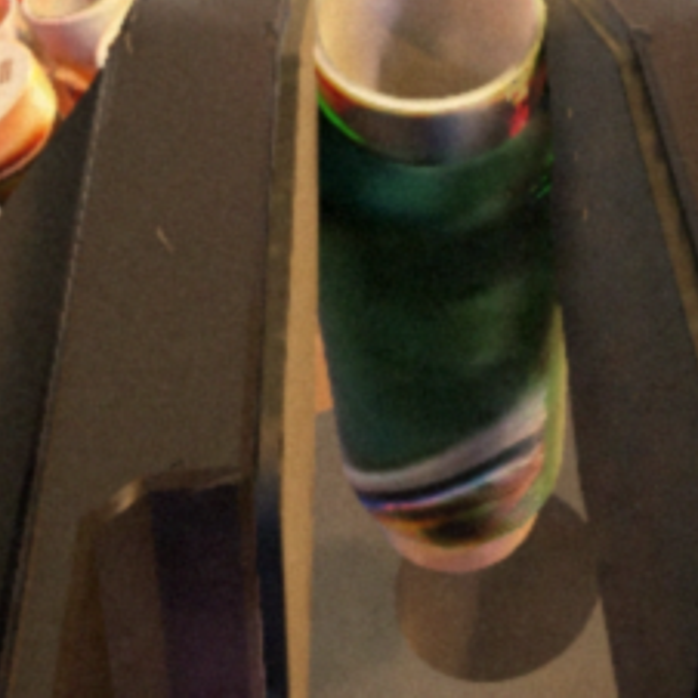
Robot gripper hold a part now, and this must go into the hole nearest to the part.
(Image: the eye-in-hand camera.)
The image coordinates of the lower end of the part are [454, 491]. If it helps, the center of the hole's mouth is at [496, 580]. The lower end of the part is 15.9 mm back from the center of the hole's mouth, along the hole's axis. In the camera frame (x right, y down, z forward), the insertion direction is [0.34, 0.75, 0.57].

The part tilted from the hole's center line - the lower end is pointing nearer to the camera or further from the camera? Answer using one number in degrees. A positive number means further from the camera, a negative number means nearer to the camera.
14
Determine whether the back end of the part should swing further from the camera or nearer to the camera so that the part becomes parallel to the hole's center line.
further
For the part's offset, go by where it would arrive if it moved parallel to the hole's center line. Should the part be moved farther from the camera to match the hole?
Yes
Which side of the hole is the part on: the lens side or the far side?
the lens side
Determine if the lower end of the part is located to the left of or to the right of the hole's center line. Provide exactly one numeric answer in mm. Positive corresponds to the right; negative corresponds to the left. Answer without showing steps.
0.3
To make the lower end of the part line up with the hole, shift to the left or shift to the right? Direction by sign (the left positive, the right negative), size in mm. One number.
0.3
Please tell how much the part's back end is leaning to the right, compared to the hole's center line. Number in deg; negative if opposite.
11
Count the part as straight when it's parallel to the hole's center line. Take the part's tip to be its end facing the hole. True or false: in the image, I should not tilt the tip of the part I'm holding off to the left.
True
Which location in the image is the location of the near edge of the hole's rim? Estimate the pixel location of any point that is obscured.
[541, 667]
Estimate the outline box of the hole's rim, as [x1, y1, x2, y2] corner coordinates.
[394, 486, 601, 682]
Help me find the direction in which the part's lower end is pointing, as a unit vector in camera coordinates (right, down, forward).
[0.09, 0.69, 0.72]
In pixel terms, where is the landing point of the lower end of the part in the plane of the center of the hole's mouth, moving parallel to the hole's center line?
[510, 600]
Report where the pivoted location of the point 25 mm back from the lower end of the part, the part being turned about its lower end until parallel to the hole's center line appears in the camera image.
[348, 287]
